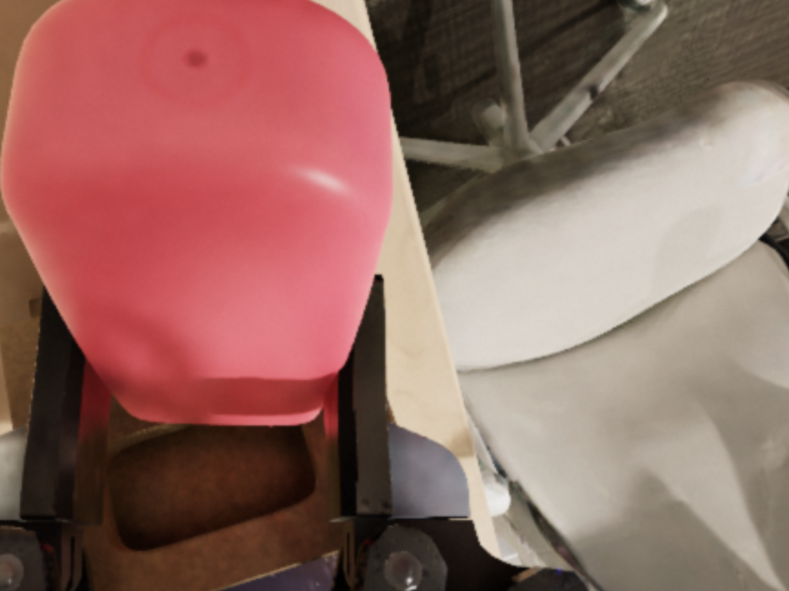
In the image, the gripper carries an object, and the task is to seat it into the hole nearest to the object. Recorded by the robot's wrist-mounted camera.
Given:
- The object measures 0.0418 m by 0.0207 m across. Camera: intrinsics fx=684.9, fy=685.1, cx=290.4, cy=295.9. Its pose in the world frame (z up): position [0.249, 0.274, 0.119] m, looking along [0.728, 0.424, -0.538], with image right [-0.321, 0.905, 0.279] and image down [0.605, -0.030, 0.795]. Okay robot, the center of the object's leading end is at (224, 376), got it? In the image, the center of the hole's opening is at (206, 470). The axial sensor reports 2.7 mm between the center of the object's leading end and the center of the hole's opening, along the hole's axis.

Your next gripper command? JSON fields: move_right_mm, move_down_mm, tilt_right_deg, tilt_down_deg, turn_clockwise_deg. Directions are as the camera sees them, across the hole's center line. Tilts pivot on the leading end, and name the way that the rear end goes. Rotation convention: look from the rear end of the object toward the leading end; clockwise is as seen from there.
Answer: {"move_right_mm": -3.3, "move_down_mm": 19.5, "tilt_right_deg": -3, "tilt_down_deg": 0, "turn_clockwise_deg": -17}
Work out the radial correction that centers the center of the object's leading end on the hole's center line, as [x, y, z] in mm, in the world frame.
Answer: [7.4, -6.3, 17.2]
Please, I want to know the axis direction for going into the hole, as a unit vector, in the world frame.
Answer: [0.90, 0.37, -0.25]
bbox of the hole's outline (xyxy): [88, 386, 326, 563]
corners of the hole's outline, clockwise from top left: (88, 445), (293, 386), (326, 496), (111, 563)
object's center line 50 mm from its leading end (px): (218, 302)
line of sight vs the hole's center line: 8 degrees
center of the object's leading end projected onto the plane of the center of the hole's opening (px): (225, 379)
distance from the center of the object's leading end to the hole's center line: 19.7 mm
